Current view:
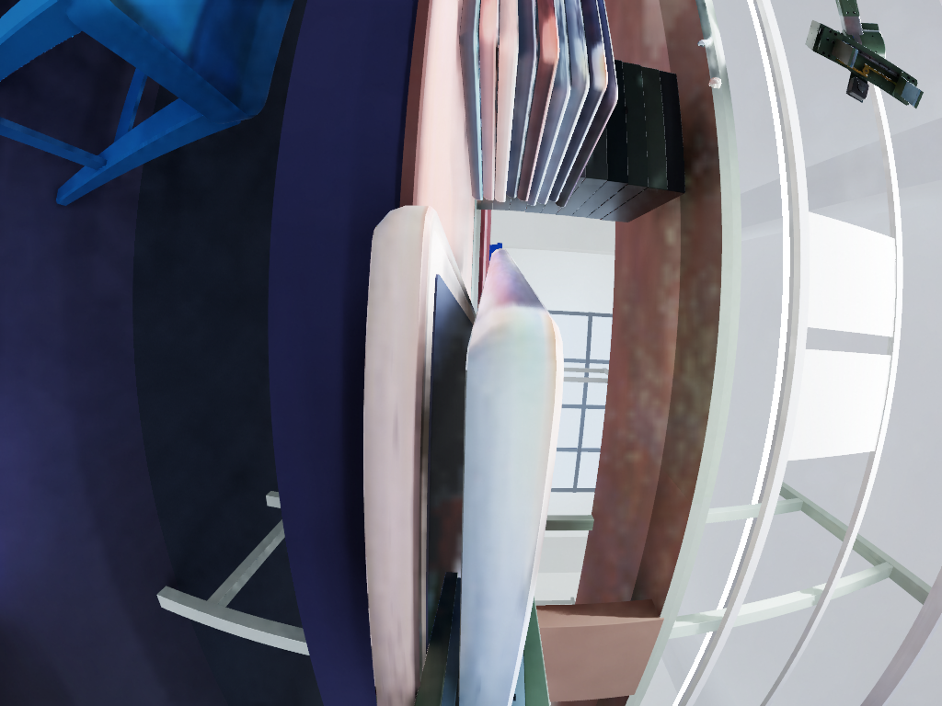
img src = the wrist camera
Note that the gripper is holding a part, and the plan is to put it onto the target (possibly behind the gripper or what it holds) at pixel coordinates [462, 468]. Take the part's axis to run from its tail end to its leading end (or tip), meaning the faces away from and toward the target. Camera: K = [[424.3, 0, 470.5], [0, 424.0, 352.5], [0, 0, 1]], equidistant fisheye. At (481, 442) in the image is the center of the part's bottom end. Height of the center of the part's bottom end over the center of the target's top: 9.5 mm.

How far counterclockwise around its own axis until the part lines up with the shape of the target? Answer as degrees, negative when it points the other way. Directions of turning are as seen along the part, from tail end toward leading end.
-15
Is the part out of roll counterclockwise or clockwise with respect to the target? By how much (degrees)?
15° counterclockwise
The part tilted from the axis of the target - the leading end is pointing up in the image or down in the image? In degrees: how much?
0°
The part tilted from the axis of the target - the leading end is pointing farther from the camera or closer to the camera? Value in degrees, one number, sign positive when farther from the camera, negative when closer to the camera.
0
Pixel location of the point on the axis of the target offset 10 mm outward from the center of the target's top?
(481, 469)
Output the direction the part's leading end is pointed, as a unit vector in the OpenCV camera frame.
[-1.00, -0.04, 0.05]
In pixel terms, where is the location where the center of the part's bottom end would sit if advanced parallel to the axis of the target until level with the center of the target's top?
(463, 441)
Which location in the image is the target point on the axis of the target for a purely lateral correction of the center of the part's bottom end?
(480, 469)
